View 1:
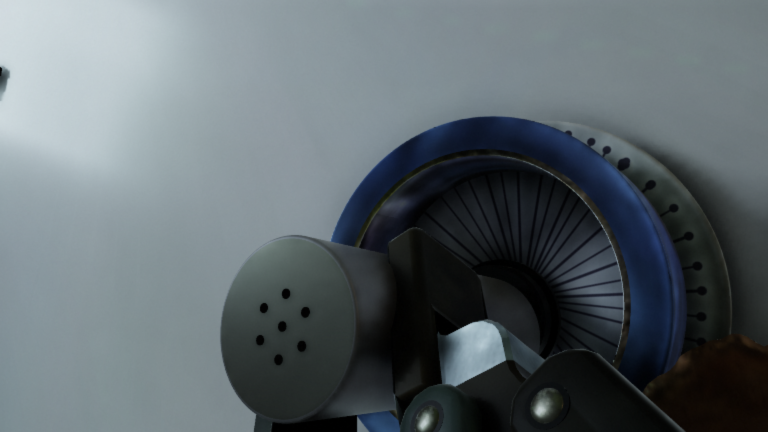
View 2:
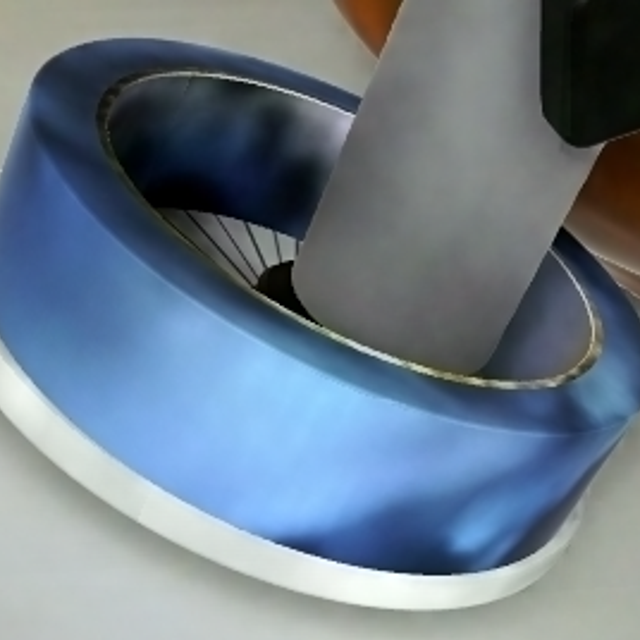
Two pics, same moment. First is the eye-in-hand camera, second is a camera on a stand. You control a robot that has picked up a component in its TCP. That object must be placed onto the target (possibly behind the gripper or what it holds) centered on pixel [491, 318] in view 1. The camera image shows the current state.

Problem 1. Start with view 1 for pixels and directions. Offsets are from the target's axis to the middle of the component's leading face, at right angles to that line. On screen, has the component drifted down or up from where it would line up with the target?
Down
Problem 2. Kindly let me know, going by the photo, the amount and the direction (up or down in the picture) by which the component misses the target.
Down, 4 mm
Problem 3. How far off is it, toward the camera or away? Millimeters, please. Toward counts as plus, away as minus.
-1 mm
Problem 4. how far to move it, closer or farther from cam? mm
closer, 1 mm
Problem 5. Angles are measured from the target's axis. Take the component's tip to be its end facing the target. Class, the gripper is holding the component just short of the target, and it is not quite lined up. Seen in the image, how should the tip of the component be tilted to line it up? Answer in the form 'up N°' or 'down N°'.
up 4°
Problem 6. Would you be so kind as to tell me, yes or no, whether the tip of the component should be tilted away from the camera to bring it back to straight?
Yes
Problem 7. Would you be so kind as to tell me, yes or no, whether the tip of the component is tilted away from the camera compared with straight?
No
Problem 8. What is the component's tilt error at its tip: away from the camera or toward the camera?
The tip is off by 3° toward the camera.
